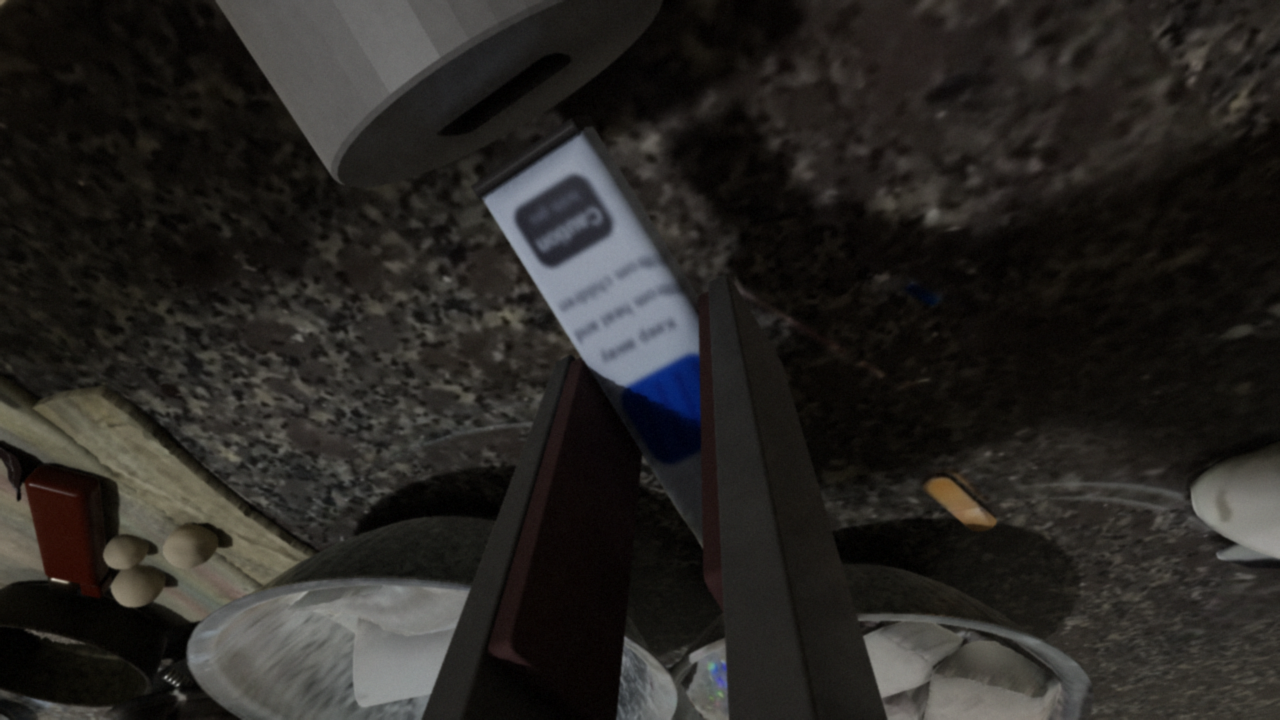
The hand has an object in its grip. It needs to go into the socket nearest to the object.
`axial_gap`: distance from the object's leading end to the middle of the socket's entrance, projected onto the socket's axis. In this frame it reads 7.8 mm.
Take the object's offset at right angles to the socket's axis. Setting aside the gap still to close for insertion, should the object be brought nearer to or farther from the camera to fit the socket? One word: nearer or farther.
nearer
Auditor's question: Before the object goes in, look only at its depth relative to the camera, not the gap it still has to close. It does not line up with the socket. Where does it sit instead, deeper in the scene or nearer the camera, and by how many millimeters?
Deeper in the scene, 3.4 mm
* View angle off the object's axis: 83°
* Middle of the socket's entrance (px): [505, 96]
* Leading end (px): [530, 150]
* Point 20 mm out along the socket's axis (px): [575, 217]
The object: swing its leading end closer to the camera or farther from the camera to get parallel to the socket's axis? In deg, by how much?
Farther, 1°
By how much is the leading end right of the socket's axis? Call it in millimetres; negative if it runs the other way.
-0.8
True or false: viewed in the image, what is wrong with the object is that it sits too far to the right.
False
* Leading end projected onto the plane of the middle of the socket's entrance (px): [503, 103]
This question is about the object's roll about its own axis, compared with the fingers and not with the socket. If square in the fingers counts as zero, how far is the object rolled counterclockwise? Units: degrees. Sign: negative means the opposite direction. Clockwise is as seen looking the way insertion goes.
1
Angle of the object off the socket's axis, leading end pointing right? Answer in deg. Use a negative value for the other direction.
-1
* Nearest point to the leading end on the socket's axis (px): [533, 145]
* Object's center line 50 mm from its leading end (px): [685, 410]
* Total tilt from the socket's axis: 1°
